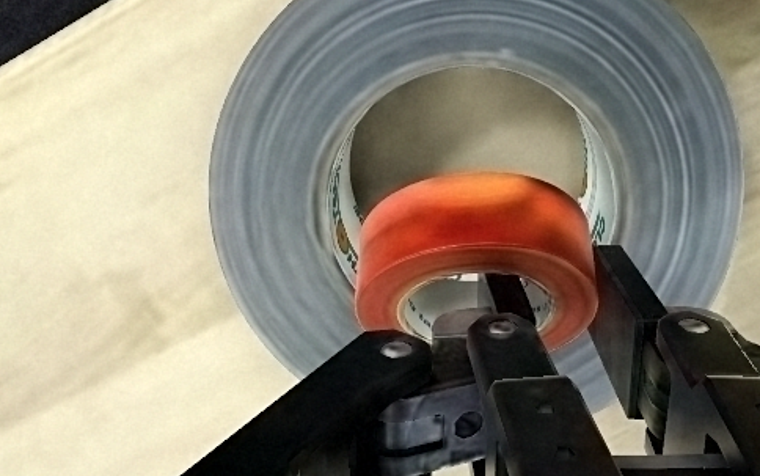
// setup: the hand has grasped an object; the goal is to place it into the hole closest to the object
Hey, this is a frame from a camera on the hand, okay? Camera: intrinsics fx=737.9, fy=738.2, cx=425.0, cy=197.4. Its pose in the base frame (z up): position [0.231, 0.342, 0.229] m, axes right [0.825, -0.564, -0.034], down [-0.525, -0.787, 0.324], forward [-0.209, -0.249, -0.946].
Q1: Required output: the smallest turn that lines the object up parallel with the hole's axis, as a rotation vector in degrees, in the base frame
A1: [-28, 16, 0]
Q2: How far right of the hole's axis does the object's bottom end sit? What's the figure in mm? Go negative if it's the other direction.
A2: 0
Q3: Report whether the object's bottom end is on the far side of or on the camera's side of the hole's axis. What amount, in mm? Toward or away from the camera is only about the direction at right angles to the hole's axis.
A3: far side, 1 mm
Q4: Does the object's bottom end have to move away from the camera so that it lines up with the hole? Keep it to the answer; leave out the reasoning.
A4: no
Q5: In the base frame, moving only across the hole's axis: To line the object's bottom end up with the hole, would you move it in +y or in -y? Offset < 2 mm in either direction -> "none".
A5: none
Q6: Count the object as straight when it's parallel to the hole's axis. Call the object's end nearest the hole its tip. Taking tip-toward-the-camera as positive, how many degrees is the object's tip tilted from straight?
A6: 32.9 degrees
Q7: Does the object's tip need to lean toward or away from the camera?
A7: It needs to lean away from the camera.
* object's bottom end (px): (473, 243)
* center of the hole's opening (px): (470, 213)
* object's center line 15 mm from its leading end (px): (477, 298)
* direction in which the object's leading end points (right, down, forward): [-0.01, -0.78, 0.62]
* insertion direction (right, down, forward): [0.03, -0.32, 0.95]
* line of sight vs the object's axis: 55.4°
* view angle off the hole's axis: 20.1°
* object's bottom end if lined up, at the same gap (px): (472, 240)
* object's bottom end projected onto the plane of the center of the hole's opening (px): (471, 216)
